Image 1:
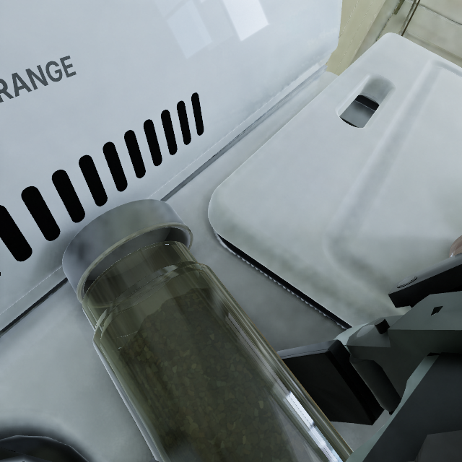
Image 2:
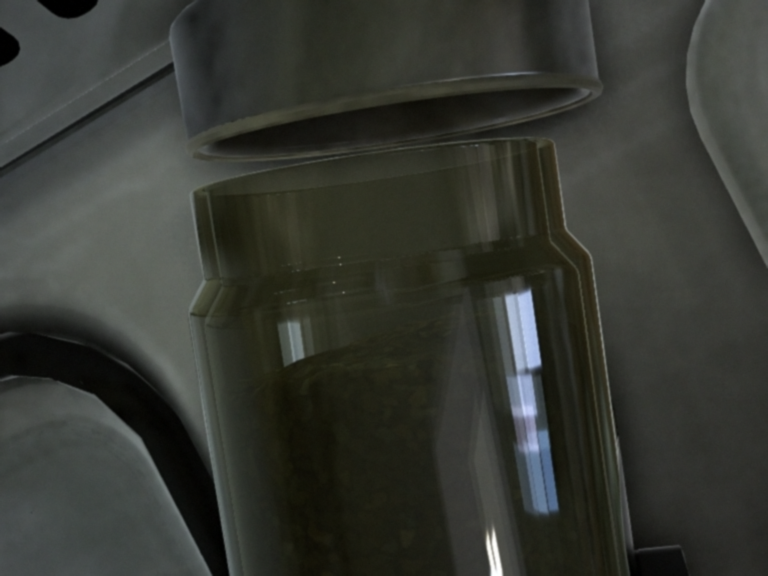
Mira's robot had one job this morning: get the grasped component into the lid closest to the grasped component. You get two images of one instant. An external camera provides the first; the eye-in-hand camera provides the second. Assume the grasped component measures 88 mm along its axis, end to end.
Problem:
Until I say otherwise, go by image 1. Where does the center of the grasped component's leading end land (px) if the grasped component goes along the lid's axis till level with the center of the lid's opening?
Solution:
(133, 270)
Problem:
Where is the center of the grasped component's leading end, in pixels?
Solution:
(138, 279)
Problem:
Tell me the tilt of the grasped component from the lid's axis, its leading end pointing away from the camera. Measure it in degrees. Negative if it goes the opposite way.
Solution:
1
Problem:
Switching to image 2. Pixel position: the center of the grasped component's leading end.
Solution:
(371, 167)
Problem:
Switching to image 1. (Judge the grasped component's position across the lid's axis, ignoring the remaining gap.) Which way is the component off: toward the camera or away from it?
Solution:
Toward the camera, 1.3 mm.
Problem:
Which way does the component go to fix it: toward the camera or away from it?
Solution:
Away from the camera, 1.3 mm.
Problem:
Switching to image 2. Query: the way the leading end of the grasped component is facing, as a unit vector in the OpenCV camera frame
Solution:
[-0.15, -0.99, -0.06]
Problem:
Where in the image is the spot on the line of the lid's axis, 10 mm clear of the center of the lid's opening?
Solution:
(405, 216)
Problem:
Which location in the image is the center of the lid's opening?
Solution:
(391, 127)
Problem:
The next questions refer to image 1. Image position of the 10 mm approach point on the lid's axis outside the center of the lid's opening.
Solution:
(154, 289)
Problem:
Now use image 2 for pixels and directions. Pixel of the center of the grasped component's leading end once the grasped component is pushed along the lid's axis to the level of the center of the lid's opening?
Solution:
(365, 131)
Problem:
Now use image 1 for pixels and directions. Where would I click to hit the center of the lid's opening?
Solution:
(140, 268)
